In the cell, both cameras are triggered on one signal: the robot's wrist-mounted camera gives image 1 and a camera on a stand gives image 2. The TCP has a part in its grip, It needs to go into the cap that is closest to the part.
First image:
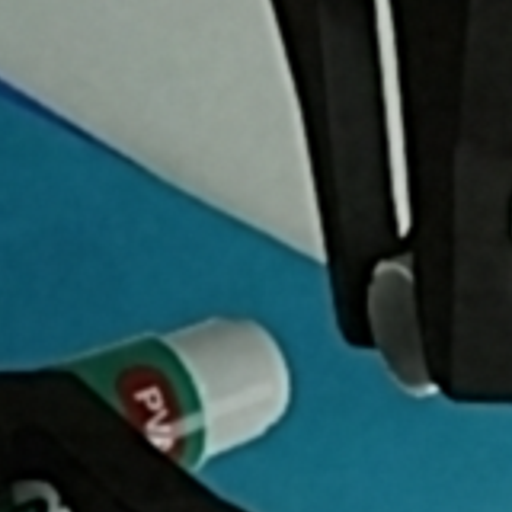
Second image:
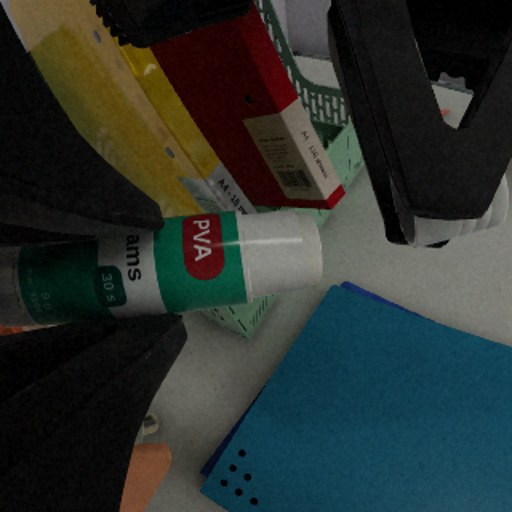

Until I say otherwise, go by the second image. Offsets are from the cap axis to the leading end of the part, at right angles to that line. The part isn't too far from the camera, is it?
Yes, it is.

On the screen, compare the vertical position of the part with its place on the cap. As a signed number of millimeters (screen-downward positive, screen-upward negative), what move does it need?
-5 mm

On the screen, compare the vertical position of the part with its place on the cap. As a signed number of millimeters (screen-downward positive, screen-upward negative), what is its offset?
+5 mm

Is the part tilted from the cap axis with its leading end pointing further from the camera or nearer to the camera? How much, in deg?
Further, 15°

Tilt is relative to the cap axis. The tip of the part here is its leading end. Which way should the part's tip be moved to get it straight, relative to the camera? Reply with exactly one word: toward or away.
toward

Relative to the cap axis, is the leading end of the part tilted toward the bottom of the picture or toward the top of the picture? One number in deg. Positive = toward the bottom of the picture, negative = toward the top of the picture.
+6
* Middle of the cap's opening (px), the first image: (401, 328)
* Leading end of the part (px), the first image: (254, 370)
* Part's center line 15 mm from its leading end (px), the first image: (168, 402)
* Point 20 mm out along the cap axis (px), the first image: (273, 363)
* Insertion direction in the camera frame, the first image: [0.95, -0.21, 0.25]
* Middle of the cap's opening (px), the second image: (402, 202)
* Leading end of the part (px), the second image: (314, 247)
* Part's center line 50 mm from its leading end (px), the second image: (91, 273)
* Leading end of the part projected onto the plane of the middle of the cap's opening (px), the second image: (402, 226)
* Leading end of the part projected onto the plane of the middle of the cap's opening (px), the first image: (379, 336)

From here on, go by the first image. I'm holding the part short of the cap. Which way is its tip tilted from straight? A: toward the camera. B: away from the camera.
B
